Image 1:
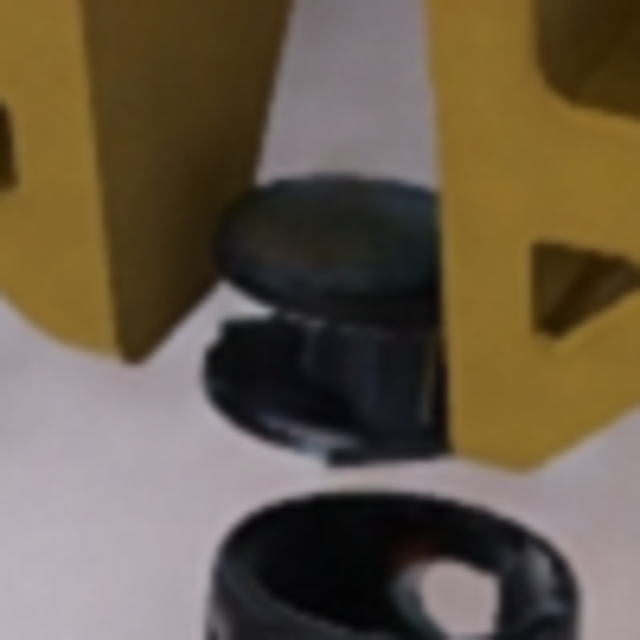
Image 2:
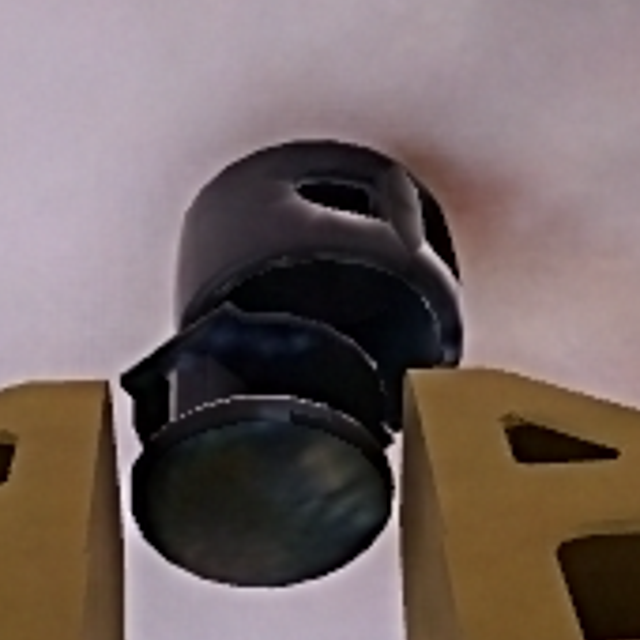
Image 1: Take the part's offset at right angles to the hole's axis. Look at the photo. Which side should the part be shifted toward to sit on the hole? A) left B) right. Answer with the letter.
B
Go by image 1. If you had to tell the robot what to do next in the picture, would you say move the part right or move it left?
I'd say move it right.
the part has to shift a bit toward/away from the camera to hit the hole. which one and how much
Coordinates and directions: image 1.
toward, 3 mm
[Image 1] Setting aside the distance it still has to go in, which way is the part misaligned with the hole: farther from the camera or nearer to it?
Farther
